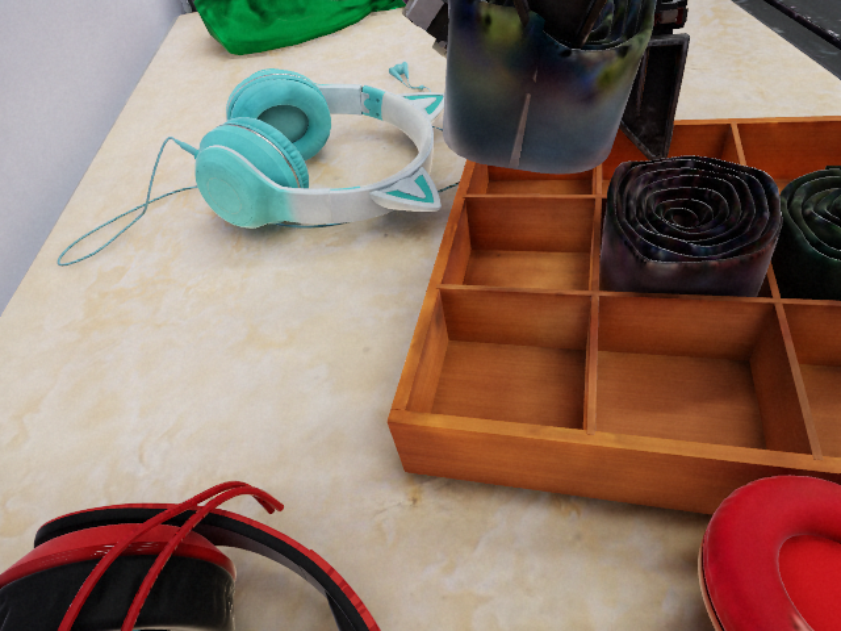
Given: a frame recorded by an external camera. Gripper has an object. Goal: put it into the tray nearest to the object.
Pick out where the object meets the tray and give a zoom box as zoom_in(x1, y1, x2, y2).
zoom_in(360, 0, 750, 390)
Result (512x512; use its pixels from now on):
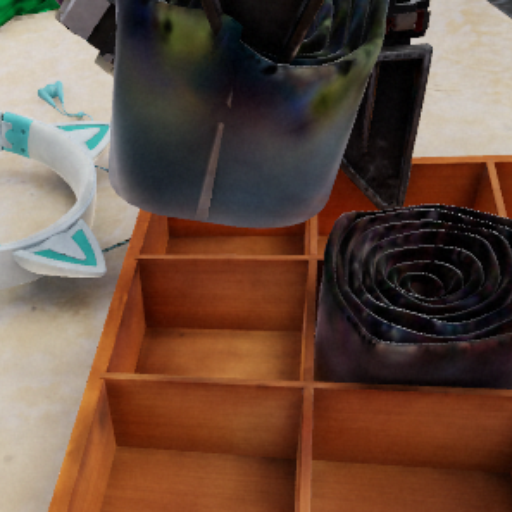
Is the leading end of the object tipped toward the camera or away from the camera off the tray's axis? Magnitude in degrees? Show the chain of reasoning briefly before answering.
Leading end at x=220, y=161
30 mm back along its center line: x=235, y=83
If it were straight, that would be at x=219, y=80
The difference has a component of 2.7 px toward the camera
At about 1.29 px/mm, that's 2.7 / 1.29 = 2.1 mm
Its top leans asin(2.1 / 30) = 4° that way, so its leading end points away from the camera
So: Away, 4 degrees
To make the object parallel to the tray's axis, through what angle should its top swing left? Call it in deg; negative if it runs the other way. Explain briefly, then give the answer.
Leading end at x=220, y=161
30 mm back along its center line: x=235, y=83
If it were straight, that would be at x=219, y=80
The difference has a component of 16.7 px right
At about 3.0 px/mm, that's 16.7 / 3.0 = 5.6 mm
Its top leans asin(5.6 / 30) = 11° that way, so its leading end points left
So: 11
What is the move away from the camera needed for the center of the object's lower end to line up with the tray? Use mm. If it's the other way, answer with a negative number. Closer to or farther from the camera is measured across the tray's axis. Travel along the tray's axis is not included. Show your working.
Leading end at x=220, y=161, tray at x=211, y=314
Gap along the axis ≈ 74.5 mm
Pushed straight in, it lands at x=223, y=315
Its miss has a component of 2.2 px toward the camera
Scale that way ≈ 1.45 px/mm
Offset = 2.2 / 1.45 = 1.5 mm
So: 1.5
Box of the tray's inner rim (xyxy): [105, 259, 309, 382]
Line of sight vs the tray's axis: 50 degrees
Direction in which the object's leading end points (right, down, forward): [-0.02, 0.62, 0.79]
